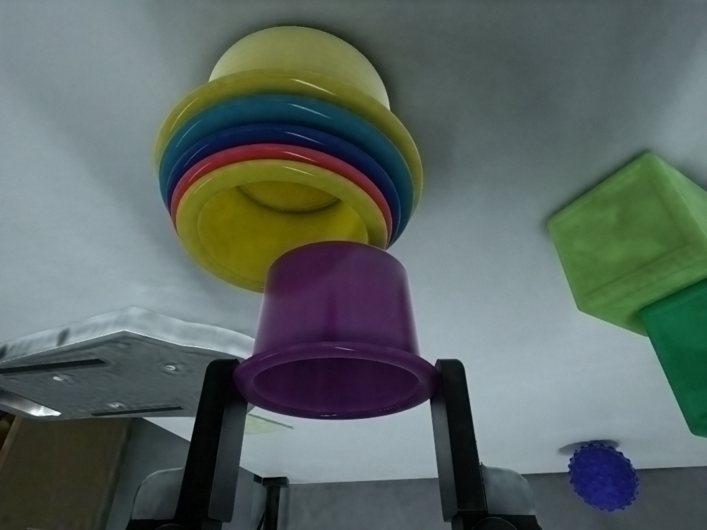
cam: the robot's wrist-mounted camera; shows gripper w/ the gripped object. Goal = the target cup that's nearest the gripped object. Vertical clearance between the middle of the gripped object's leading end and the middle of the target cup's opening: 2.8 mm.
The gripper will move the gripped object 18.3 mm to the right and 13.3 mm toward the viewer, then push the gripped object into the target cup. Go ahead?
Not yet. That move goes the wrong way. Move the gripped object 18.3 mm to the left and 13.3 mm toward the viewer. Then guide it straight in.
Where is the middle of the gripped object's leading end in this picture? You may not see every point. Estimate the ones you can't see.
(338, 279)
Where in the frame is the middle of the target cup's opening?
(284, 245)
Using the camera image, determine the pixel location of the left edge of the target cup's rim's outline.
(195, 240)
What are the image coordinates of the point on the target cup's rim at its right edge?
(369, 250)
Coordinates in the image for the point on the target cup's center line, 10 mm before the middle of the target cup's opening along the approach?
(281, 271)
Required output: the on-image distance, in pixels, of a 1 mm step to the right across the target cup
3.2
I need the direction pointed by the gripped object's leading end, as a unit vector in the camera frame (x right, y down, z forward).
[-0.01, -0.82, 0.58]
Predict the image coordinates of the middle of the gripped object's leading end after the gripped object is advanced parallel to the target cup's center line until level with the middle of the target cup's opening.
(338, 272)
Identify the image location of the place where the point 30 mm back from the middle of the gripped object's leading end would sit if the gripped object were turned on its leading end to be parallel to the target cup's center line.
(337, 362)
